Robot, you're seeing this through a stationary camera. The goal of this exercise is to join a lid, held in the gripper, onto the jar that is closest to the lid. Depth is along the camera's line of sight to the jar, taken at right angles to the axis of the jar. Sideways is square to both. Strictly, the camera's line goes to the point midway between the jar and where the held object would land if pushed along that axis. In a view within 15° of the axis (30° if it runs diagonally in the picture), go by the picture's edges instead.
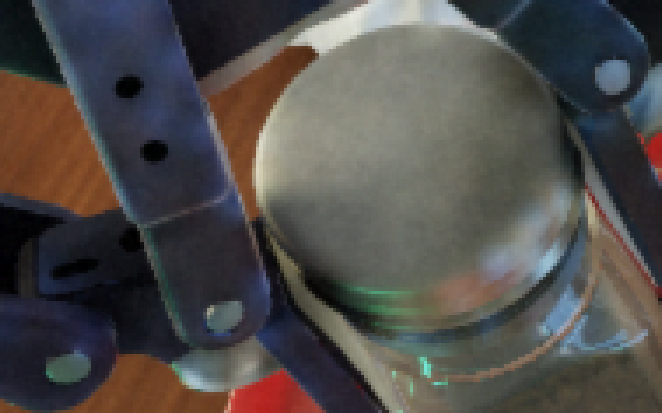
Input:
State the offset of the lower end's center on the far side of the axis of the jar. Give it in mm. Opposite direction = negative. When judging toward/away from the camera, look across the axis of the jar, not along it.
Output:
3.5

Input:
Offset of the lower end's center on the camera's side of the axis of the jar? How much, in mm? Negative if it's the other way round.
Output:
-3.5

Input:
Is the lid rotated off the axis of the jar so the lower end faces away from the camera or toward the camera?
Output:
away

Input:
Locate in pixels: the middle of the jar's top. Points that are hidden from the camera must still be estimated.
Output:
[438, 211]

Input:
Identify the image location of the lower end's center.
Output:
[427, 188]

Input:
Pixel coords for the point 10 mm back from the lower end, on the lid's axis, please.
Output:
[405, 156]

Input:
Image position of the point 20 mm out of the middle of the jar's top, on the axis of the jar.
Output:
[389, 140]

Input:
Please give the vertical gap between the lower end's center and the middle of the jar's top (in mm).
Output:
1.6

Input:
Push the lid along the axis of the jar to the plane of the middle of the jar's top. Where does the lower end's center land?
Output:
[430, 193]
